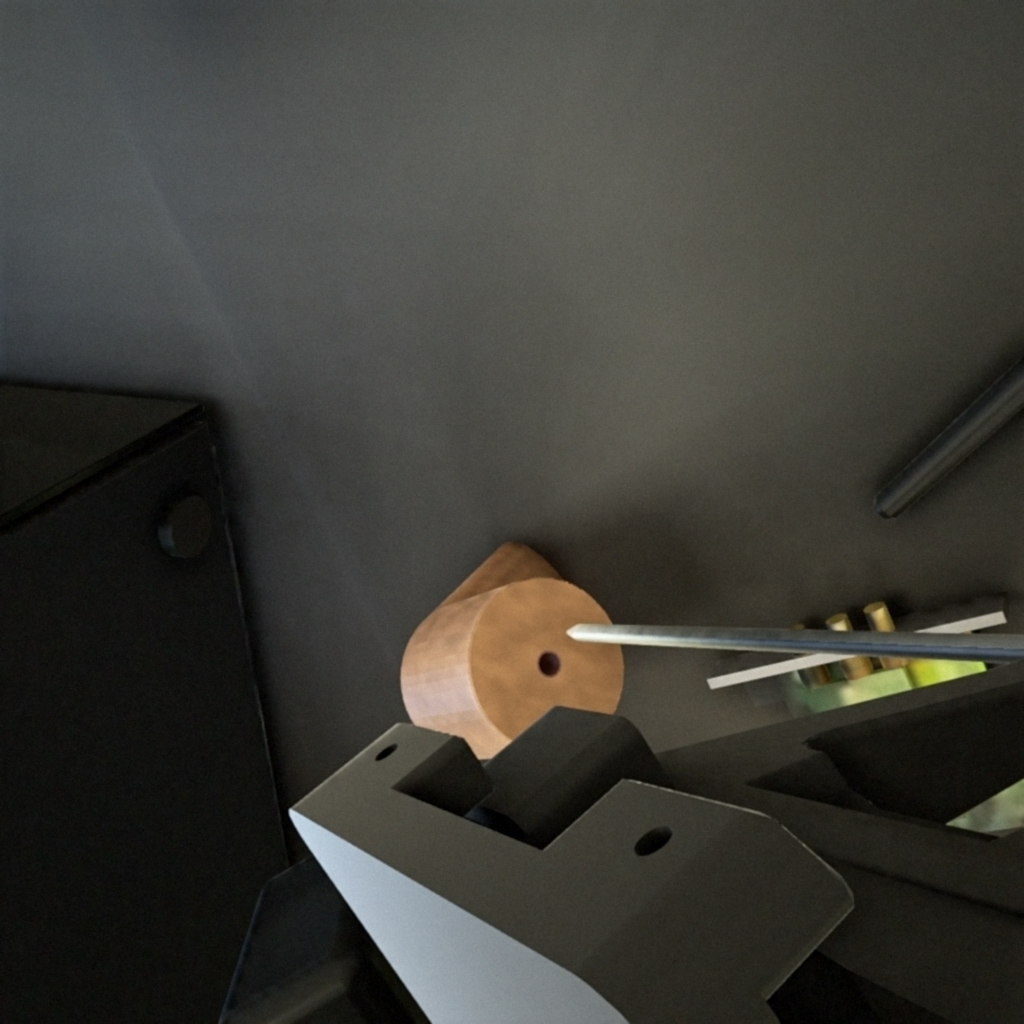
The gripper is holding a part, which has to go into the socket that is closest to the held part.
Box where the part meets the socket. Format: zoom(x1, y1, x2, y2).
zoom(510, 580, 630, 700)
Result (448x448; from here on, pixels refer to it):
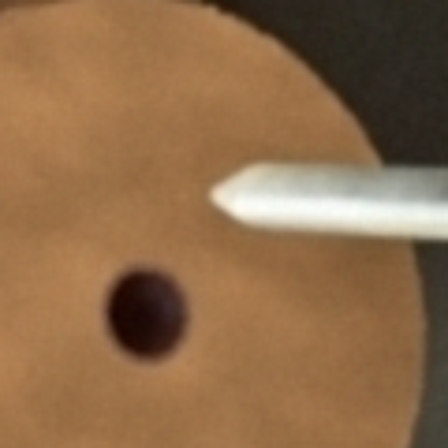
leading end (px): (217, 194)
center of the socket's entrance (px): (146, 314)
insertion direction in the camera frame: [-0.45, 0.21, 0.87]
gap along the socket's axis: 1.34 cm
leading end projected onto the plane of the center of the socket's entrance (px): (118, 219)
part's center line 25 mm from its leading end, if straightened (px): (425, 143)
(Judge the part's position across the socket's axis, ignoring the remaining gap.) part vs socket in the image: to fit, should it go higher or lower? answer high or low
low
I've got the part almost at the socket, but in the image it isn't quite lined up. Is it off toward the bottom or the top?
top
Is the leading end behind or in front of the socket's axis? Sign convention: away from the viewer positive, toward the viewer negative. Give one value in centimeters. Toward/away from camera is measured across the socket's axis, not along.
-0.05
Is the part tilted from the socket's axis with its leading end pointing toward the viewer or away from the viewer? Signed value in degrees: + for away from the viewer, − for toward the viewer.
+3
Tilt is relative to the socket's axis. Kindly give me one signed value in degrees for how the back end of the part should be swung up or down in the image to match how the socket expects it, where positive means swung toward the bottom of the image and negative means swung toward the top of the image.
-8°
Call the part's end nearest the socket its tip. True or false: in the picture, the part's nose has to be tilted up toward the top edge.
False
